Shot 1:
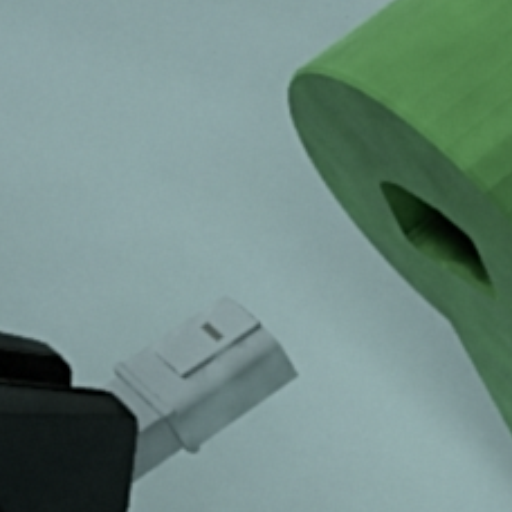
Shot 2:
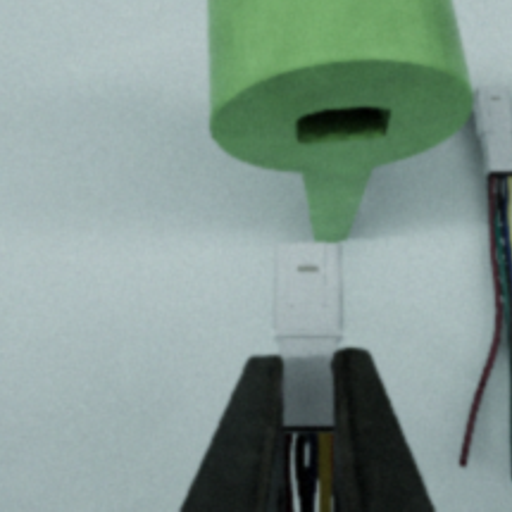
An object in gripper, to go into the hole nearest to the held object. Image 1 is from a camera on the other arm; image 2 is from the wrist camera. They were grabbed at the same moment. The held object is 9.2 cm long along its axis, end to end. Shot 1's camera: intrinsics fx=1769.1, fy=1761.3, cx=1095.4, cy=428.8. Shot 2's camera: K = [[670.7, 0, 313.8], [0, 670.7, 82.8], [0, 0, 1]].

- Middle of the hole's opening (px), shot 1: (436,236)
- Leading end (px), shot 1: (262,332)
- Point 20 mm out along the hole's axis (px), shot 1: (299,348)
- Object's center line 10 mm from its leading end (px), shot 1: (183,384)
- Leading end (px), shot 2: (308,247)
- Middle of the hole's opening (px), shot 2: (342,125)
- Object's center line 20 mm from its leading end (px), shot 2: (303,380)
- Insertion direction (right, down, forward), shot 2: [-0.09, -0.88, 0.47]
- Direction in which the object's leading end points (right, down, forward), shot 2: [0.04, -0.88, 0.48]
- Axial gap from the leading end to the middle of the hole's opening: 20.1 mm
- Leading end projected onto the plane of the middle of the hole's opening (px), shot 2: (298,135)
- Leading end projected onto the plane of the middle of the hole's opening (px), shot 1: (398,222)
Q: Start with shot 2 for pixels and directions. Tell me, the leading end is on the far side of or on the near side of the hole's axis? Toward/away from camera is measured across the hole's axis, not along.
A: Far side
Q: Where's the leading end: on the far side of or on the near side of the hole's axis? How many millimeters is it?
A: 2.3 mm to the far side
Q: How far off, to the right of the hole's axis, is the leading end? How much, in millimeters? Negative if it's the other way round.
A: -7.9
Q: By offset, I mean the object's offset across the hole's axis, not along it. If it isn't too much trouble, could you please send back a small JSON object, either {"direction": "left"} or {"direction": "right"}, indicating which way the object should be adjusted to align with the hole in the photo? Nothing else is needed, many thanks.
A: {"direction": "right"}
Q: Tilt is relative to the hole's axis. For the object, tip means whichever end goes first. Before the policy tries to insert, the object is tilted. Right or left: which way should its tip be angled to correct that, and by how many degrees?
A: Left, 7 degrees
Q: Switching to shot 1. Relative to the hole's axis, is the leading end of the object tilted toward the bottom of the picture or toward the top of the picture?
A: Down
